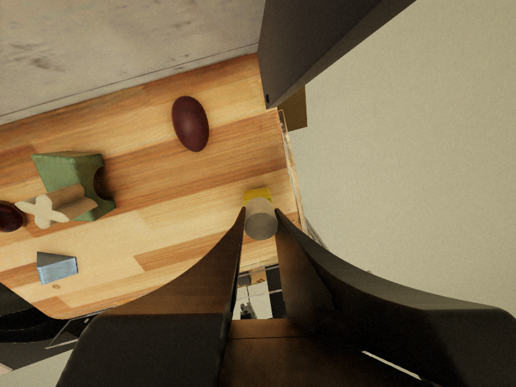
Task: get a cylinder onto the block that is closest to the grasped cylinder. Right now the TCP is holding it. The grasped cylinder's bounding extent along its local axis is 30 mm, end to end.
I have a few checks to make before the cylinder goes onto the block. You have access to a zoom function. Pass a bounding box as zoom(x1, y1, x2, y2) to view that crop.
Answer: zoom(220, 160, 320, 260)
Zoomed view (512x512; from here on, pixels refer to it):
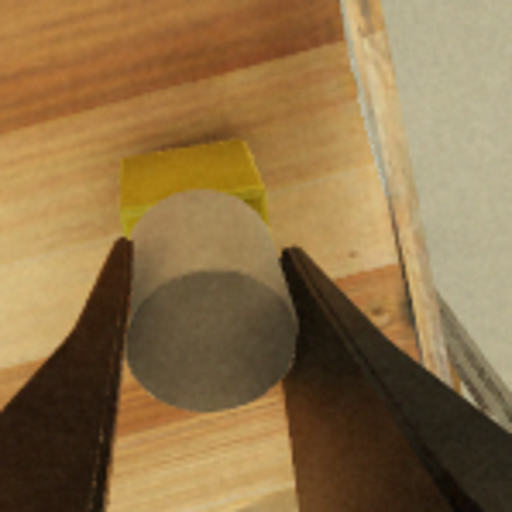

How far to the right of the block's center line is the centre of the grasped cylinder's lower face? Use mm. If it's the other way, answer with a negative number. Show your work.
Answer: Leading end at [199, 254], block at [201, 262]
Gap along the axis ≈ 2.4 mm
Pushed straight on, it lands at [198, 248]
Its miss has a component of 1.0 px to the left
Scale that way ≈ 4.97 px/mm
Offset = 1.0 / 4.97 = 0.2 mm
=> -0.2

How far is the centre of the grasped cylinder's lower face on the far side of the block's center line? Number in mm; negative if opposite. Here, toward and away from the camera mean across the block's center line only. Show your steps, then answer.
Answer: Leading end at [199, 254], block at [201, 262]
Gap along the axis ≈ 2.4 mm
Pushed straight on, it lands at [198, 248]
Its miss has a component of 13.8 px nearer to the camera
Scale that way ≈ 4.37 px/mm
Offset = 13.8 / 4.37 = 3.2 mm
=> -3.2

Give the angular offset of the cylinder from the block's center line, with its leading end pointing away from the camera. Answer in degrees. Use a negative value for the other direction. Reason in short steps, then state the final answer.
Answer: If it were straight, the cylinder would be seen about 29° from end-on
It's seen about 29° from end-on
Its back end leans 29 - 29 = 0°
=> 0
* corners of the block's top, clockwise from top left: [117, 213], [264, 186], [280, 307], [143, 332]
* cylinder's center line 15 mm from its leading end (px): [205, 295]
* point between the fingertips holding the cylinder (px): [200, 254]
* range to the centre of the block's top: 15.6 cm
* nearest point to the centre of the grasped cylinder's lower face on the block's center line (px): [203, 268]
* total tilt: 2°
